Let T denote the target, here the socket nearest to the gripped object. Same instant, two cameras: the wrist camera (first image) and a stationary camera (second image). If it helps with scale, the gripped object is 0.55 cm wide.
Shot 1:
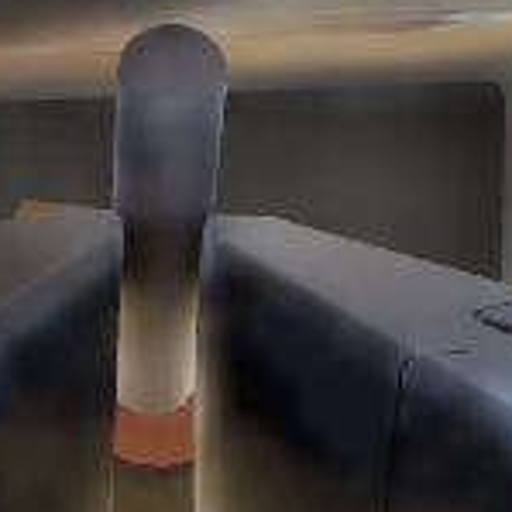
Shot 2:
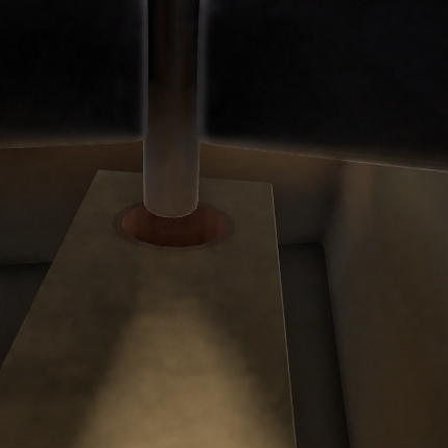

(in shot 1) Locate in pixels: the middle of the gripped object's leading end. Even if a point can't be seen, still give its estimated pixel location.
(151, 379)

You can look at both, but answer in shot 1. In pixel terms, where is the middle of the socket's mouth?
(156, 389)

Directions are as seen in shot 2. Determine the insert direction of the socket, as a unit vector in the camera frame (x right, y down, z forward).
[-0.12, 0.88, 0.46]

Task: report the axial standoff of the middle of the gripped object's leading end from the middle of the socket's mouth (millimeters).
2.1 mm

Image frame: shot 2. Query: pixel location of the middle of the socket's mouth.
(174, 223)

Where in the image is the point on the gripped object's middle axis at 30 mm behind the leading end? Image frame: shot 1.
(170, 95)

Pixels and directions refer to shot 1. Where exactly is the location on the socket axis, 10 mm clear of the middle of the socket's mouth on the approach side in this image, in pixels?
(164, 302)

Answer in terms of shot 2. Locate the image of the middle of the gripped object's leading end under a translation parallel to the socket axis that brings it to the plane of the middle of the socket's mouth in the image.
(170, 225)

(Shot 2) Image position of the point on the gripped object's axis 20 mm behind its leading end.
(173, 12)

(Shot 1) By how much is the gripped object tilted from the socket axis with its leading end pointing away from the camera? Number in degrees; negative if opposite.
3

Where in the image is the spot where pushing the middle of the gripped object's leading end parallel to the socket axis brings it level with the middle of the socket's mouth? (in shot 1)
(149, 397)

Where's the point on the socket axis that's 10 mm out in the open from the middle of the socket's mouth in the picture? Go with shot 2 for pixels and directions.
(177, 134)

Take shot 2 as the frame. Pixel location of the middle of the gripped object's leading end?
(171, 207)

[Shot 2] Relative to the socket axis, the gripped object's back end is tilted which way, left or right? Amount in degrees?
Left, 1 degree
